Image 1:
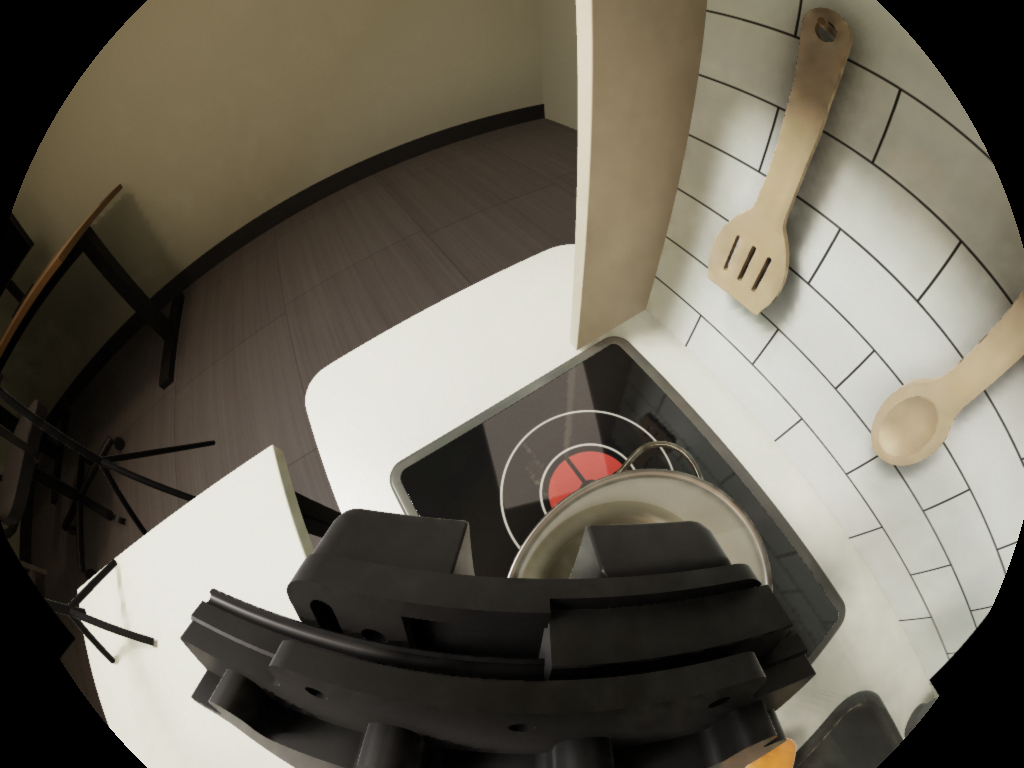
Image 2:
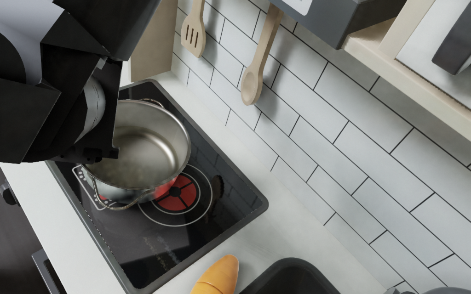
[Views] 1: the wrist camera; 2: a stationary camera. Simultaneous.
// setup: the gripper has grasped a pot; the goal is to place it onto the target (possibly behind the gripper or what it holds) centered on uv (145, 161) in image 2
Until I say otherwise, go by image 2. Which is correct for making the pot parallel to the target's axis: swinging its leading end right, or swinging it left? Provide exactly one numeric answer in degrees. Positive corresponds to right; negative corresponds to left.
5
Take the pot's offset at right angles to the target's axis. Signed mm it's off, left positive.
15.8 mm
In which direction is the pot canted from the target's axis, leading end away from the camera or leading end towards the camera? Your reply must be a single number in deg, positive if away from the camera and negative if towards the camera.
3
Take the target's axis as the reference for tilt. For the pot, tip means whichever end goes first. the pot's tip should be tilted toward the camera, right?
yes
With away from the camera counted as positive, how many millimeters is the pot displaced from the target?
-14.9 mm
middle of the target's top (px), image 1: (640, 571)
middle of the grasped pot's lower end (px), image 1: (618, 601)
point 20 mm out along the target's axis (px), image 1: (649, 569)
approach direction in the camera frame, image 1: [0.08, 0.51, 0.85]
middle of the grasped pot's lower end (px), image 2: (132, 166)
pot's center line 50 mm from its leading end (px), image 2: (135, 141)
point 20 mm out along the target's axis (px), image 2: (145, 151)
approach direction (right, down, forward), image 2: [-0.22, 0.64, 0.74]
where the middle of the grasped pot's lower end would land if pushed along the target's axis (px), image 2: (132, 171)
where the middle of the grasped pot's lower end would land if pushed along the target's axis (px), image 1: (615, 600)
